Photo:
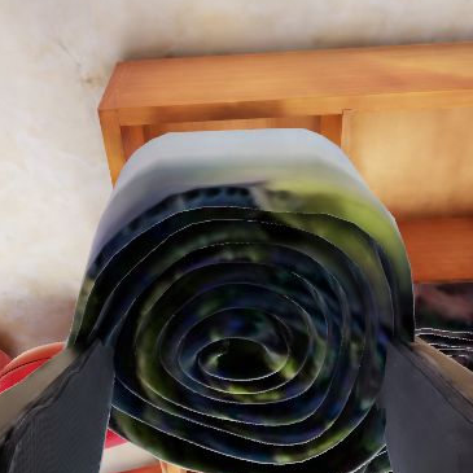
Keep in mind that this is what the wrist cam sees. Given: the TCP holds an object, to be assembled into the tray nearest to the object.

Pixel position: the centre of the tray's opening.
(235, 212)
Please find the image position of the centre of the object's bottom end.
(238, 243)
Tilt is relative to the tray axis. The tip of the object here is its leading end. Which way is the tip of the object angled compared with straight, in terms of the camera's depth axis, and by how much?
Away from the camera, 11°
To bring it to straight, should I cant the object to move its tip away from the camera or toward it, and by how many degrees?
Tip toward the camera, 11°
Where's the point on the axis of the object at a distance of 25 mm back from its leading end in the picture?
(238, 281)
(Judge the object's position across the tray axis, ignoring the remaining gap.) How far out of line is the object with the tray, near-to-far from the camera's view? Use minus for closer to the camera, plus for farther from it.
-13 mm
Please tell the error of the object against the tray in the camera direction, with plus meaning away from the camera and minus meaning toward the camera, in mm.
-13 mm
